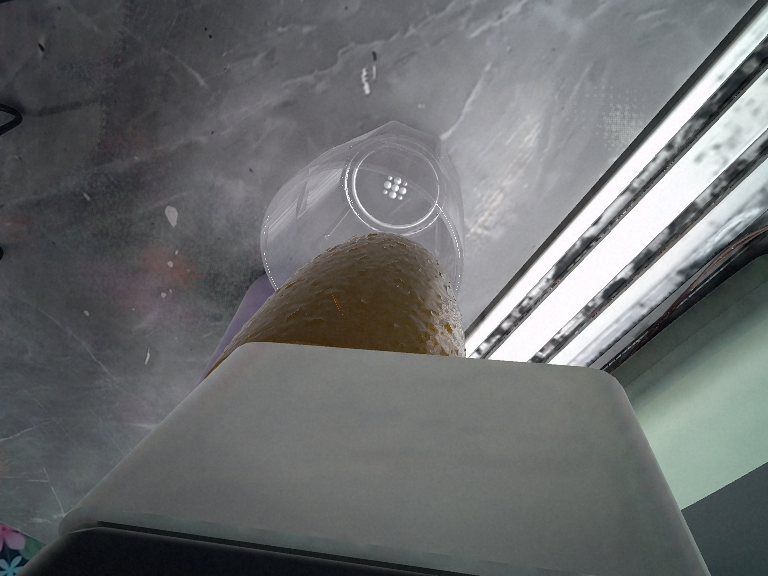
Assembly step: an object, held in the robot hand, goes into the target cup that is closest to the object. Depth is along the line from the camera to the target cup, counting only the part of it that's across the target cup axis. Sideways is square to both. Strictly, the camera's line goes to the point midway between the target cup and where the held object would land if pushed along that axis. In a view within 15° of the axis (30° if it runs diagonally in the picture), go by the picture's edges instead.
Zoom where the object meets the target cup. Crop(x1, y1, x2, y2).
crop(150, 20, 570, 440)
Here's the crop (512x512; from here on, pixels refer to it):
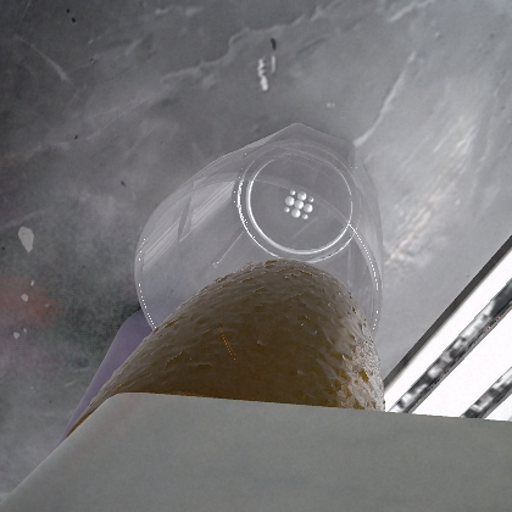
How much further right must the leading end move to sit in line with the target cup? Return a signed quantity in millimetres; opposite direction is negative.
-14.1
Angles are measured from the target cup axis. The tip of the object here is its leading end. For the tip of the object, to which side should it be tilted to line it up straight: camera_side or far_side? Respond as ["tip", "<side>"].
["tip", "far_side"]
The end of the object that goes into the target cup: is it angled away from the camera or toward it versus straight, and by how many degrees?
Toward the camera, 2°
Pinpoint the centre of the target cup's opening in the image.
(254, 296)
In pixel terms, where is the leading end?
(289, 324)
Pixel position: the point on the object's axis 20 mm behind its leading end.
(275, 361)
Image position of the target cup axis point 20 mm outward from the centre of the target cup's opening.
(238, 328)
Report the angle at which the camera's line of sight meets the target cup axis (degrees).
33
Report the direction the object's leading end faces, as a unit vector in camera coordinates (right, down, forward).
[0.21, -0.54, 0.81]
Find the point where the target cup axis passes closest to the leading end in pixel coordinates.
(247, 310)
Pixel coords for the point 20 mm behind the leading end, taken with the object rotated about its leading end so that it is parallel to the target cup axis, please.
(276, 360)
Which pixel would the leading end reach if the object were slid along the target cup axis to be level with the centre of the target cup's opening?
(295, 310)
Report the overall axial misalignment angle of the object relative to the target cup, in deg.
2
